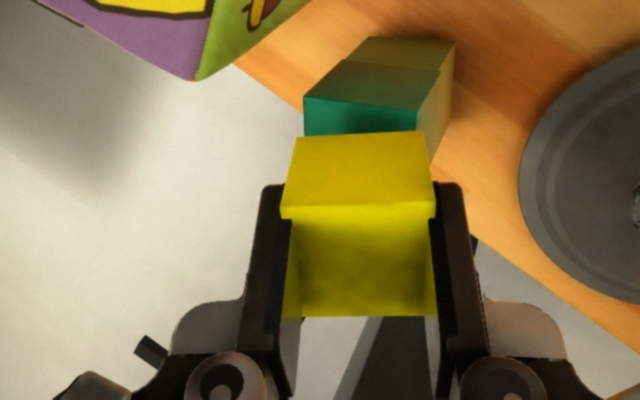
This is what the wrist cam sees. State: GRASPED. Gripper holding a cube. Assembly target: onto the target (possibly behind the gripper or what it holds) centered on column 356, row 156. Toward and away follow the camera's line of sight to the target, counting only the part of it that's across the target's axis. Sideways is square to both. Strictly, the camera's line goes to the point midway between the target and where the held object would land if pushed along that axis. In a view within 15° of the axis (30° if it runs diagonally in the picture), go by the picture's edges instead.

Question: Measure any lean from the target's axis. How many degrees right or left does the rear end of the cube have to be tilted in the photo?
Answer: 16° left.
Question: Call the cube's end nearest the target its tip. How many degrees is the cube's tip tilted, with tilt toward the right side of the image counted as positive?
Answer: -16°
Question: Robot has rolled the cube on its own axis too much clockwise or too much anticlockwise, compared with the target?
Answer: anticlockwise
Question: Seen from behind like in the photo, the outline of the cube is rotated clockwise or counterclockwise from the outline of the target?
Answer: counterclockwise
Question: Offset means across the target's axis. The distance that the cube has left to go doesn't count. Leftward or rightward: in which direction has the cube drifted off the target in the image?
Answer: Rightward
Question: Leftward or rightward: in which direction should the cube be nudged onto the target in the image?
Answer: Leftward
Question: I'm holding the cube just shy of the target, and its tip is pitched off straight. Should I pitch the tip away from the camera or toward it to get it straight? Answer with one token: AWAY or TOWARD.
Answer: TOWARD
